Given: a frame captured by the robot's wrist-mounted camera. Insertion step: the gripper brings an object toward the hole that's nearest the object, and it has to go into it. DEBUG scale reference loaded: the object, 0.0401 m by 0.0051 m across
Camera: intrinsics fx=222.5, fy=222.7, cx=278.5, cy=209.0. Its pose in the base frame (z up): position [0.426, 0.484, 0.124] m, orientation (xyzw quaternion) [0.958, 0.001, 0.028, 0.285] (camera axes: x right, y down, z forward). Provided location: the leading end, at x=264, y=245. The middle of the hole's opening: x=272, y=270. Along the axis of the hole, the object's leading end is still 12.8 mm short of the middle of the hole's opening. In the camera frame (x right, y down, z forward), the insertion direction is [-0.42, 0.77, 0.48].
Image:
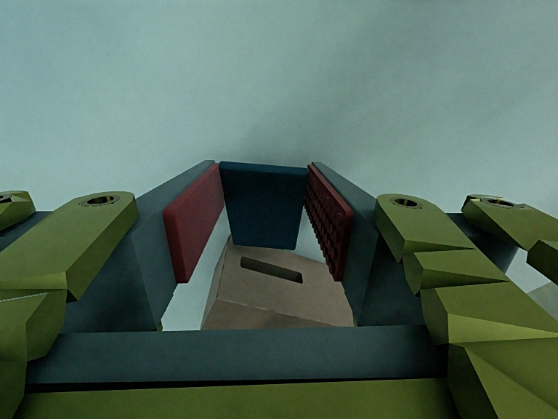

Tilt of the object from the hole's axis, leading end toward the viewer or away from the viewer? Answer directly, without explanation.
away
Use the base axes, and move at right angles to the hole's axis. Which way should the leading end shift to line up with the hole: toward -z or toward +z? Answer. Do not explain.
+z
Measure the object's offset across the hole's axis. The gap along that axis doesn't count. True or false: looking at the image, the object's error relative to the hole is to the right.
False
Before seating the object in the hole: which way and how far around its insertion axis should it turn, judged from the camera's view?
counterclockwise 4°
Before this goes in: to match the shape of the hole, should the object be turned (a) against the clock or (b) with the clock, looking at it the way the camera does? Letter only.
a
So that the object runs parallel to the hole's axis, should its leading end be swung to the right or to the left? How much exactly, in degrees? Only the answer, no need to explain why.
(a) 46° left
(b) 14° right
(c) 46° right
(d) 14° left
d
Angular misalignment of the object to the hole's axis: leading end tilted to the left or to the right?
right
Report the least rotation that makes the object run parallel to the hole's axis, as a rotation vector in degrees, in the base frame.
[-14, 6, -22]
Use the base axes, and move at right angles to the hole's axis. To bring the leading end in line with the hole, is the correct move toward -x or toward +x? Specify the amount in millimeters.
+x, 10.4 mm
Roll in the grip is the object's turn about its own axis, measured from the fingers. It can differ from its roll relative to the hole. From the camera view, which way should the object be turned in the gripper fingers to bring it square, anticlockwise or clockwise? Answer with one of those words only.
anticlockwise
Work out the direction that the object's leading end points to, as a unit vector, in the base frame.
[-0.01, -0.97, -0.26]
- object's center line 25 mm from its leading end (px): x=264, y=220
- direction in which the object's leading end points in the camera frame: [-0.04, 0.67, 0.74]
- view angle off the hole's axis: 47°
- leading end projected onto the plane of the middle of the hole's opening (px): x=256, y=258
